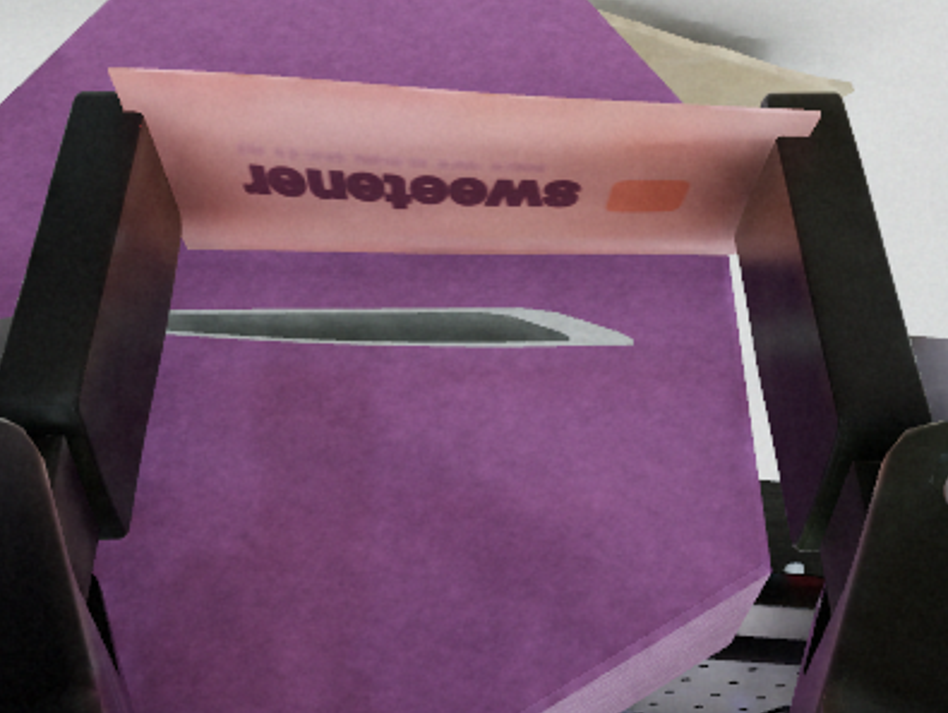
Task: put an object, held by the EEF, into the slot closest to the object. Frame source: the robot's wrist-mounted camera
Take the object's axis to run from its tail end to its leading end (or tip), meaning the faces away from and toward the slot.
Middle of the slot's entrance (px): (321, 328)
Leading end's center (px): (458, 254)
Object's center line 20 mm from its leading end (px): (459, 164)
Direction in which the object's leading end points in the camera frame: [0.02, 0.51, 0.86]
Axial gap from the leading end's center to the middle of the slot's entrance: 26.0 mm
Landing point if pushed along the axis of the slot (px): (460, 359)

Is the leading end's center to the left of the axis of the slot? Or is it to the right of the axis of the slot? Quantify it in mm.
17.3 mm right

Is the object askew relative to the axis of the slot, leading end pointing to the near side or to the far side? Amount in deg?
4.9 degrees to the far side

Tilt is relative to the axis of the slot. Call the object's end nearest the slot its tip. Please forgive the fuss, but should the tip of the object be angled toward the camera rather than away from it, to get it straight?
Yes

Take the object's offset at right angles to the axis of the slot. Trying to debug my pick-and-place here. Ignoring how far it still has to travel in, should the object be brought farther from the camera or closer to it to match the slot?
Farther
